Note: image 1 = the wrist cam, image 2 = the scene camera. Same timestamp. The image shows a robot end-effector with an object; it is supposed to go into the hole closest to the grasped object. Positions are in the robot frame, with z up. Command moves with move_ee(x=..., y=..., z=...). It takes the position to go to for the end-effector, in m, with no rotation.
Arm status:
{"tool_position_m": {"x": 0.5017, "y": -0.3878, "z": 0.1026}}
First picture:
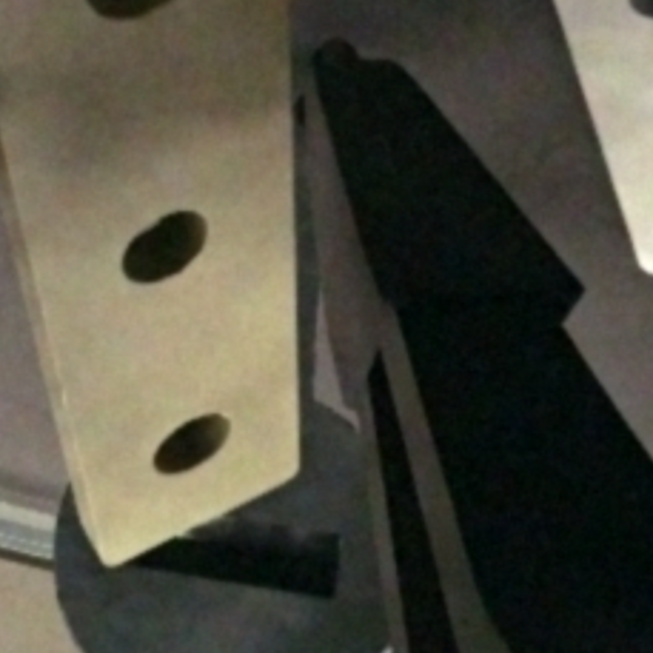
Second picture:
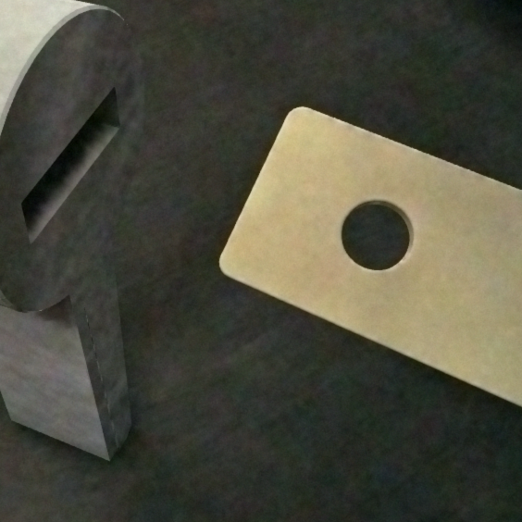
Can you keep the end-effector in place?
move_ee(x=0.5017, y=-0.3878, z=0.1026)
